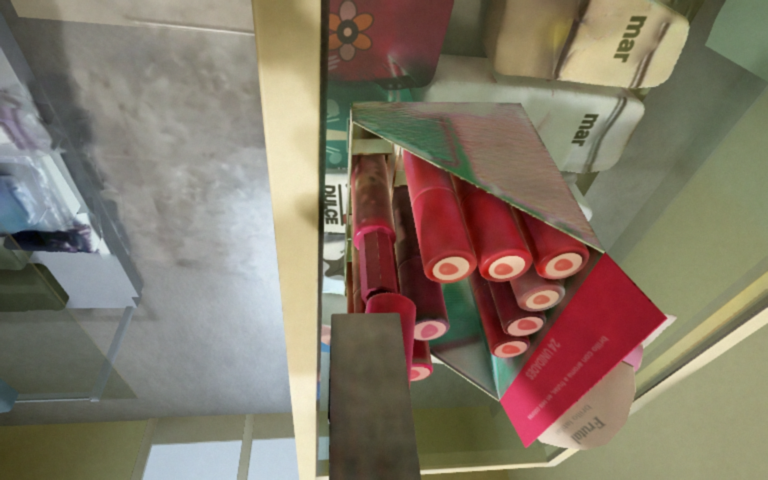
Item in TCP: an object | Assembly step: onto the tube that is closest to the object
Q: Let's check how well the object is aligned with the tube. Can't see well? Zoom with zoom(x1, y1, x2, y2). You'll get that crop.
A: zoom(340, 240, 440, 340)
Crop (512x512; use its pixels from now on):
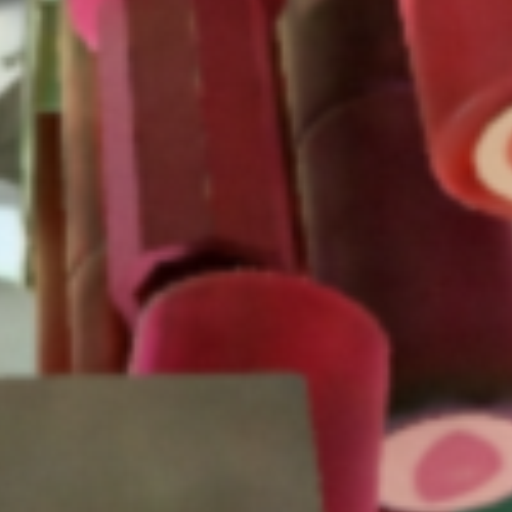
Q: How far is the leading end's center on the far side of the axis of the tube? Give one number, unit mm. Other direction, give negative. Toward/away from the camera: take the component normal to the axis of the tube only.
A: -0.5
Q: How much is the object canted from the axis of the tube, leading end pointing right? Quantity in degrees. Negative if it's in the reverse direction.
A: +12
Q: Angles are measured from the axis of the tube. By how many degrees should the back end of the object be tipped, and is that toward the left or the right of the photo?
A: 12°, toward the right.
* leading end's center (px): [263, 341]
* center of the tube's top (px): [204, 294]
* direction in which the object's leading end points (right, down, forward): [0.12, -0.73, 0.68]
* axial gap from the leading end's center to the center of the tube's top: 4.6 mm
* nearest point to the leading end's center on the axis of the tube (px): [210, 350]
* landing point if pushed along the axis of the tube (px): [257, 284]
